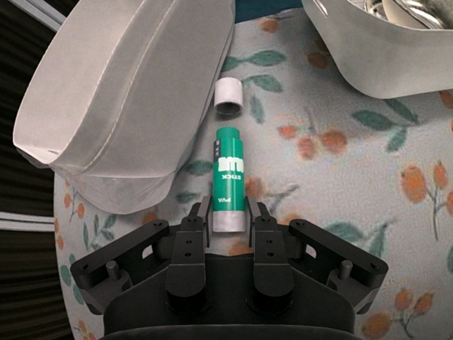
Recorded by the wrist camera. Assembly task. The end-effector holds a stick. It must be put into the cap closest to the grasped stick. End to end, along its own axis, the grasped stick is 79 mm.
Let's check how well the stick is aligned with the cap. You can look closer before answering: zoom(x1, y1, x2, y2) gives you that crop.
zoom(140, 90, 290, 240)
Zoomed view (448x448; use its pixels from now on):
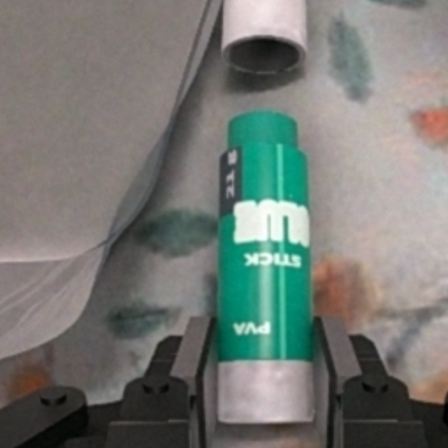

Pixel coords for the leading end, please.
(262, 126)

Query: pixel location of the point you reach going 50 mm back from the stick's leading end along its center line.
(264, 305)

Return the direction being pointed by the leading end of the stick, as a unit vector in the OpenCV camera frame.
[-0.01, -0.96, 0.27]

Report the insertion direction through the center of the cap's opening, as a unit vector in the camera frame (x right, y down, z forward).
[0.02, -0.98, 0.19]

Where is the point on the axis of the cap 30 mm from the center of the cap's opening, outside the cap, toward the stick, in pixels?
(262, 154)

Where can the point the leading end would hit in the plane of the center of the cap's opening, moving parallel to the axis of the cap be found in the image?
(263, 59)

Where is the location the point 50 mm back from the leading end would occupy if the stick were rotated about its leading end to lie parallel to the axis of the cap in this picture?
(260, 307)

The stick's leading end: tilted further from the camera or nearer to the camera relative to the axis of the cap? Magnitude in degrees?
Further, 4 degrees

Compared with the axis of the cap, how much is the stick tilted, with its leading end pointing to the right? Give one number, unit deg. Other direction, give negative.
-1

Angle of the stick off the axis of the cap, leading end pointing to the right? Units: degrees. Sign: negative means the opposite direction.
-1

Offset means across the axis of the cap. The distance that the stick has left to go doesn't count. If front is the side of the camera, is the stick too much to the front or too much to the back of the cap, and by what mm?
Too much to the back, 2 mm.

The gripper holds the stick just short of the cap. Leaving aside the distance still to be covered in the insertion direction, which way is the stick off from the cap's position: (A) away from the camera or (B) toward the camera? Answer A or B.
A
